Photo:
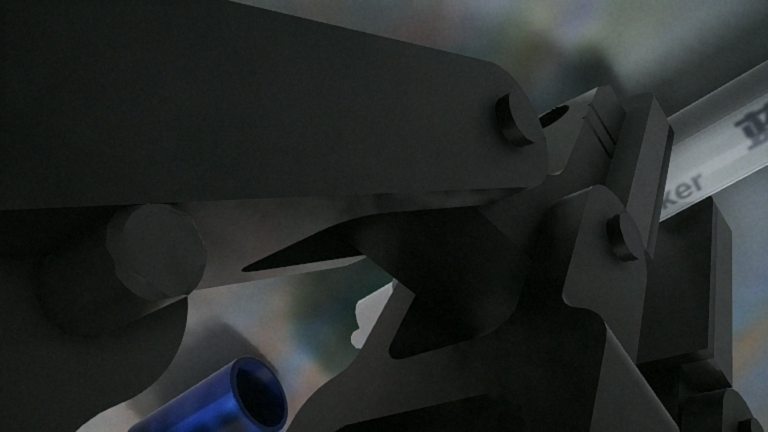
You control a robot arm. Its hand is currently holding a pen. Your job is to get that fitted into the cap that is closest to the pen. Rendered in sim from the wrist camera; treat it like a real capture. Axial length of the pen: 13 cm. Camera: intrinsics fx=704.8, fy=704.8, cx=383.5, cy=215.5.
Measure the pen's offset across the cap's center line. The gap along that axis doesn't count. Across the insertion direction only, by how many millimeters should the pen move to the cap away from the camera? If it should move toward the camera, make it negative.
-0.6 mm
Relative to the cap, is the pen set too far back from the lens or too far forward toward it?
Too far back from the lens, 0.6 mm.
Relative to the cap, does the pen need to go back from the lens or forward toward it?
Forward toward the lens, 0.6 mm.
